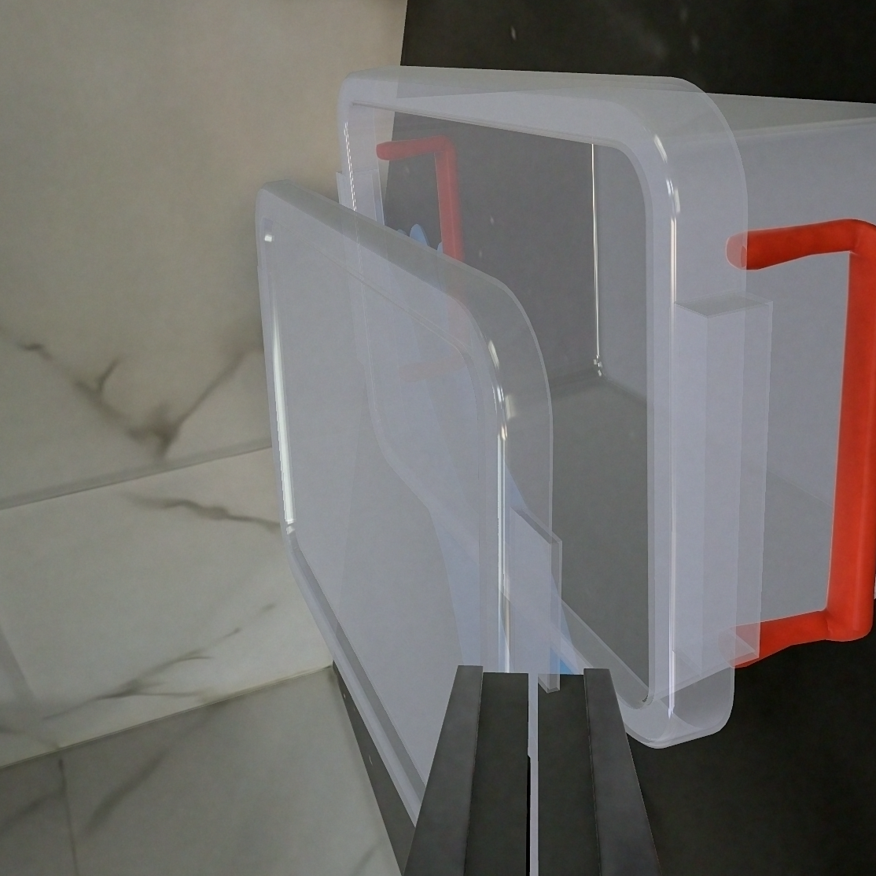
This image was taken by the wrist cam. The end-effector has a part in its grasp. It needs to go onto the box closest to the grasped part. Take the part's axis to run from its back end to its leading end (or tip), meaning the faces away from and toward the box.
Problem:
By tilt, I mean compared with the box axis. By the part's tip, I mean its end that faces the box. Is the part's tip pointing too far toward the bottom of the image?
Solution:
Yes
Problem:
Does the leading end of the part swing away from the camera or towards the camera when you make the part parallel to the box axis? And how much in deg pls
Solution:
towards, 1°
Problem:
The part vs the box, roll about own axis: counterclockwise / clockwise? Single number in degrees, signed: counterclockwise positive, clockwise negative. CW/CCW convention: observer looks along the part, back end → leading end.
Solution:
1
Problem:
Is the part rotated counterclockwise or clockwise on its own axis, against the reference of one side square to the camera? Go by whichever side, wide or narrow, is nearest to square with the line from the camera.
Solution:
clockwise
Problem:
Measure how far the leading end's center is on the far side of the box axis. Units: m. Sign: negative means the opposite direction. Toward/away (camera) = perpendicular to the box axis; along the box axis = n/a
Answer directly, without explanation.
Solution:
0.0077
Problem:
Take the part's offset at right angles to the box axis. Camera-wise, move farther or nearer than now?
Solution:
Nearer
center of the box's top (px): (460, 346)
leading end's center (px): (375, 481)
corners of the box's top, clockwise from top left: (322, 71), (709, 99), (698, 820), (365, 440)
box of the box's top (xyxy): [322, 71, 709, 820]
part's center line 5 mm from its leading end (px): (358, 484)
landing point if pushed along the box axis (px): (476, 456)
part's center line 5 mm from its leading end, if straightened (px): (358, 486)
